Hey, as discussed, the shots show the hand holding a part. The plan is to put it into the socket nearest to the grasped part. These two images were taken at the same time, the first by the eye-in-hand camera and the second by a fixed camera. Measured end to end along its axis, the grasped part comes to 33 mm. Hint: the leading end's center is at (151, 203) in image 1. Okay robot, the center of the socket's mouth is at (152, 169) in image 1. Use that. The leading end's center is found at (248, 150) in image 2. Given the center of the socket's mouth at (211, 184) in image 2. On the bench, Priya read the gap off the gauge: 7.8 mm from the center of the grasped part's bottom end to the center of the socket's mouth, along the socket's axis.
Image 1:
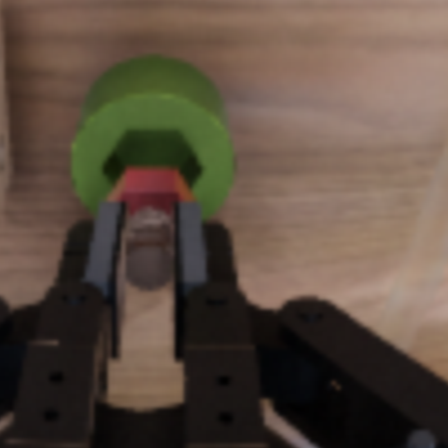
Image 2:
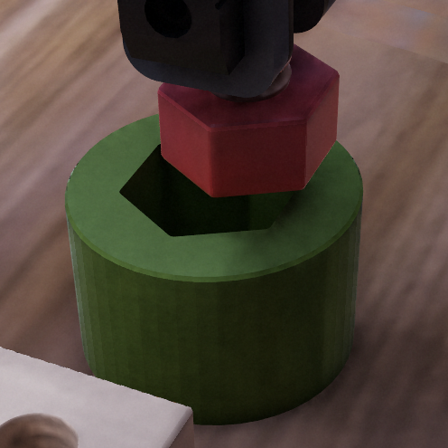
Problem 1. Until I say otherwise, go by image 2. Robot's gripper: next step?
Shift the part 6 mm left and 3 mm away from the camera. Then push it straight in.
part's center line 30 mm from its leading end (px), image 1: (149, 266)
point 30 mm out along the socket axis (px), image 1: (151, 227)
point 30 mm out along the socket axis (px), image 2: (206, 7)
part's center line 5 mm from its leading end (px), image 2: (248, 122)
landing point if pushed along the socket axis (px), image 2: (248, 193)
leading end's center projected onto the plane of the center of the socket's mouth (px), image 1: (151, 189)

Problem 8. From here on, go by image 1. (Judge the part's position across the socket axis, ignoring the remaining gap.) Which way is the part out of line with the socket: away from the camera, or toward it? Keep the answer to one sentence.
It is out of line away from the camera.

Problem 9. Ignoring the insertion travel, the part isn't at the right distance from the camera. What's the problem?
It's too far from the camera.
